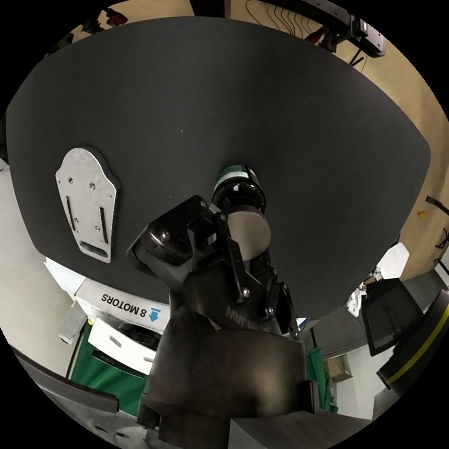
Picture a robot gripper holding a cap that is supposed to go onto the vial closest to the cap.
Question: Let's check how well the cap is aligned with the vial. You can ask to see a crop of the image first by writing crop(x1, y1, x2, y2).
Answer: crop(190, 170, 290, 270)
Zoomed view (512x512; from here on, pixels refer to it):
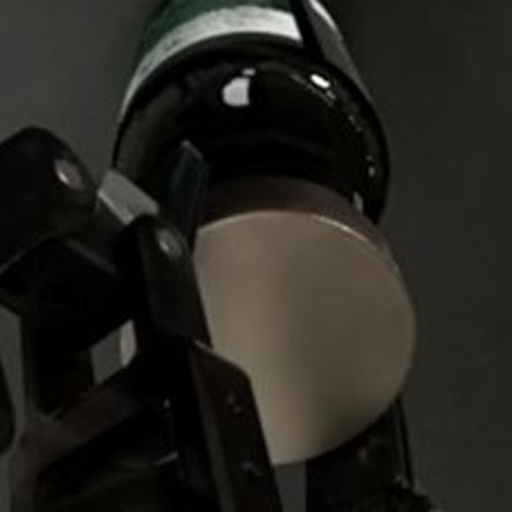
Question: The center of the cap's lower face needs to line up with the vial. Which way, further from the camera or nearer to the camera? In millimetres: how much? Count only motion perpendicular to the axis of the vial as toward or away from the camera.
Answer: 11.1 mm nearer
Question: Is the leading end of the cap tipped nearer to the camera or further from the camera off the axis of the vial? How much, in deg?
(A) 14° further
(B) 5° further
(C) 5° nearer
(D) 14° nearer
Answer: B
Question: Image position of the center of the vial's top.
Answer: (257, 241)
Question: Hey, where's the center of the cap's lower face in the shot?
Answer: (262, 303)
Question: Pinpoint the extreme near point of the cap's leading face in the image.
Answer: (250, 175)
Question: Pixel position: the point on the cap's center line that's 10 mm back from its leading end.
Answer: (265, 328)
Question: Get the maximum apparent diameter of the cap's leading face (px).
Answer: 270
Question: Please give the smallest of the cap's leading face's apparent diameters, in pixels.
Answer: 237
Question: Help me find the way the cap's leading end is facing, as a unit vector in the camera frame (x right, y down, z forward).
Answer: [0.03, -0.45, 0.89]
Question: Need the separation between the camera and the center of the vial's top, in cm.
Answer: 17.2 cm
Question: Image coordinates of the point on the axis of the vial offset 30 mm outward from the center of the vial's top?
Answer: (265, 330)
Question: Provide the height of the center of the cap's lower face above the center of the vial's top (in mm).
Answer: 5.3
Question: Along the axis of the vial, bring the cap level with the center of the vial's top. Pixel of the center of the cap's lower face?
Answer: (261, 288)
